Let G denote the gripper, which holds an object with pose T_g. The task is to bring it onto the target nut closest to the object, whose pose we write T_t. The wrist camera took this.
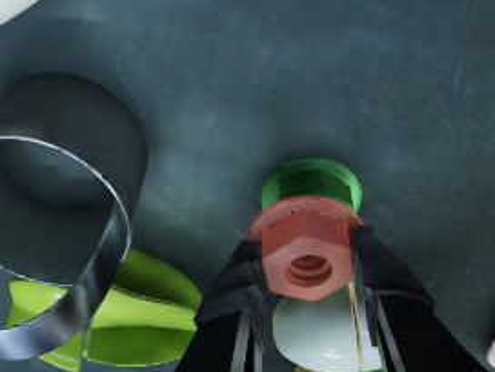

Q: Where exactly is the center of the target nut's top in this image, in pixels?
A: (314, 222)
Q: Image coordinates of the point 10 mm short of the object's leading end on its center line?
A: (307, 263)
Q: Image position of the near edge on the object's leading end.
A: (300, 192)
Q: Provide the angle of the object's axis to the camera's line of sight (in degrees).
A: 45
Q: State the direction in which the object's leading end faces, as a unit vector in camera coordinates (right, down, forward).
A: [-0.13, -0.57, 0.81]
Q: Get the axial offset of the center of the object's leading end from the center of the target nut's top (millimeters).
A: 13.7
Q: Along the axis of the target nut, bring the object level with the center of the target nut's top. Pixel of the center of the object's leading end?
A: (302, 206)
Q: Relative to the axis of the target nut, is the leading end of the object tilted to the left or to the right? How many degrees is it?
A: 0°
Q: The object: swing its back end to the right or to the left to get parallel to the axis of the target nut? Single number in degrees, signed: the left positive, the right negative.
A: 0
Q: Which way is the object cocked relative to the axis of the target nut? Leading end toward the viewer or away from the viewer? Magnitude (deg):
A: 1° away
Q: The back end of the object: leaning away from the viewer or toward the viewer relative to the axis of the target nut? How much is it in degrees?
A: 1° toward
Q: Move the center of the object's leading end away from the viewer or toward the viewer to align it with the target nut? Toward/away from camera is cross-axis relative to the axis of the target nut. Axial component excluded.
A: away
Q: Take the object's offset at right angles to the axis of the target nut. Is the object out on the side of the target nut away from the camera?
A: No
